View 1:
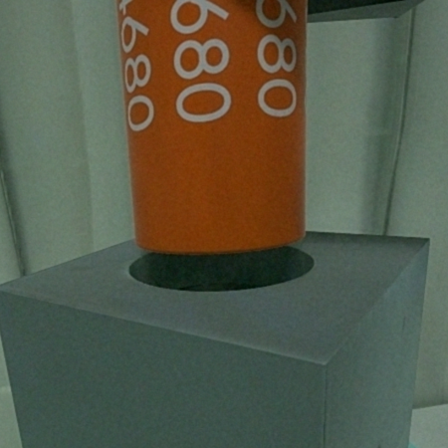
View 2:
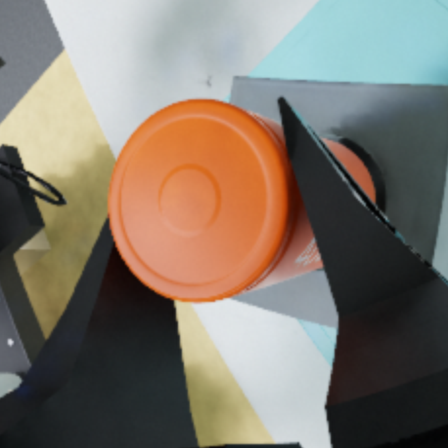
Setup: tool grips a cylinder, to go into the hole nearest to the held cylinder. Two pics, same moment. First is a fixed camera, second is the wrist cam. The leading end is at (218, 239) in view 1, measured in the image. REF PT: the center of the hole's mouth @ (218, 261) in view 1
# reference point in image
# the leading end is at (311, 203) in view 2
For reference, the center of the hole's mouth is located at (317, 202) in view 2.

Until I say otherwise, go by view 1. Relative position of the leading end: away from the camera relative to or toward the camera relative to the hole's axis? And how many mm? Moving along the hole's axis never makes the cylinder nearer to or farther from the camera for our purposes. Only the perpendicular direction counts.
away, 0.2 mm

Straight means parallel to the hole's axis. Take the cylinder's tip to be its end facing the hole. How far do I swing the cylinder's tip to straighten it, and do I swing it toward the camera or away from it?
4°, away from the camera
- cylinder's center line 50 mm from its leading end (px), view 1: (210, 43)
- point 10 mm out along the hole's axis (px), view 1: (217, 227)
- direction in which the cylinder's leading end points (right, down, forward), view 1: [0.08, 0.97, 0.24]
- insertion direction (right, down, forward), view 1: [0.09, 0.95, 0.31]
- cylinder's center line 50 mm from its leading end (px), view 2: (248, 202)
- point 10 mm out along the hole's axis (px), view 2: (306, 203)
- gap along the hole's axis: 6.5 mm
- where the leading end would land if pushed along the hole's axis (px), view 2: (318, 202)
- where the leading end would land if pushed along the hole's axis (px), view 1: (218, 261)

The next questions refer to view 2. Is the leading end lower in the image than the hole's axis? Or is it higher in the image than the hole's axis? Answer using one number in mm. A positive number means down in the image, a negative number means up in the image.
0.0

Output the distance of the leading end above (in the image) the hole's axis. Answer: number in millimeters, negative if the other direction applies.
0.0
